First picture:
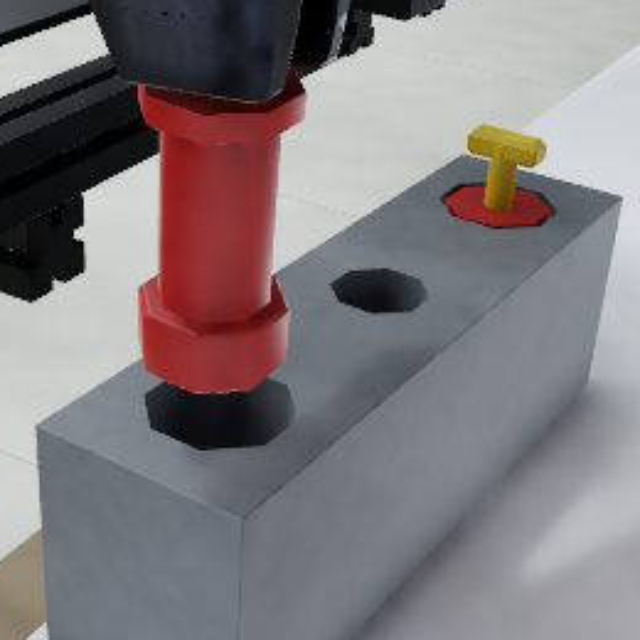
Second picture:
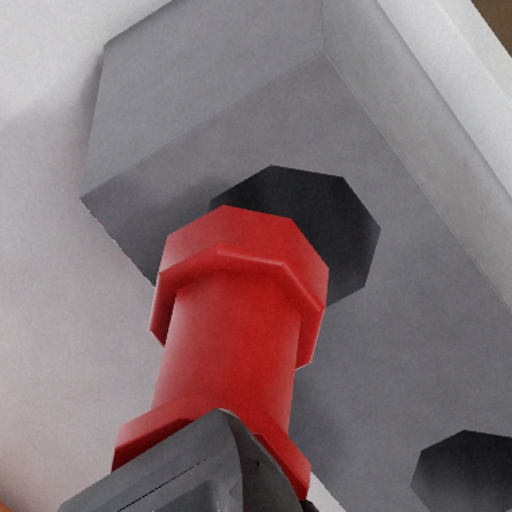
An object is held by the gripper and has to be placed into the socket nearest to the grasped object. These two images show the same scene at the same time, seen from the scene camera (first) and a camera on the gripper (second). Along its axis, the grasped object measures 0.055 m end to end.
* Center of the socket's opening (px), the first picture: (220, 406)
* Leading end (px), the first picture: (211, 354)
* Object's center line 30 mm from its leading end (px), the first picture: (218, 155)
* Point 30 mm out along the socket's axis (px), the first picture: (225, 217)
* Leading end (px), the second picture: (242, 275)
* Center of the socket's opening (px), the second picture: (288, 244)
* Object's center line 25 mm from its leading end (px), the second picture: (220, 405)
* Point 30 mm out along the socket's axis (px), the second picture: (292, 392)
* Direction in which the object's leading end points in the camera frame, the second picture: [0.11, -0.55, 0.83]
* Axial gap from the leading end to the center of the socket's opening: 12 mm
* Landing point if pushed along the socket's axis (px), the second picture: (244, 218)
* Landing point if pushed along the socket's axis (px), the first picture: (209, 431)

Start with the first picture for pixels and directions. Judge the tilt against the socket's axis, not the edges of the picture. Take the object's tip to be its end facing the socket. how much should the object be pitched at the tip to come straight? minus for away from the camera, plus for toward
+4.7°

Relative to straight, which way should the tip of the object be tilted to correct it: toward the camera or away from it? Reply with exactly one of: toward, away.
toward

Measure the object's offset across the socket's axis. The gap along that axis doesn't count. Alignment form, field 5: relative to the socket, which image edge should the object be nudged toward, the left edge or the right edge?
Right edge

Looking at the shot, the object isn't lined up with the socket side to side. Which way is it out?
Left

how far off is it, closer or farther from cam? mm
closer, 7 mm

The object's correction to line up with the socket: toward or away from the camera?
Away
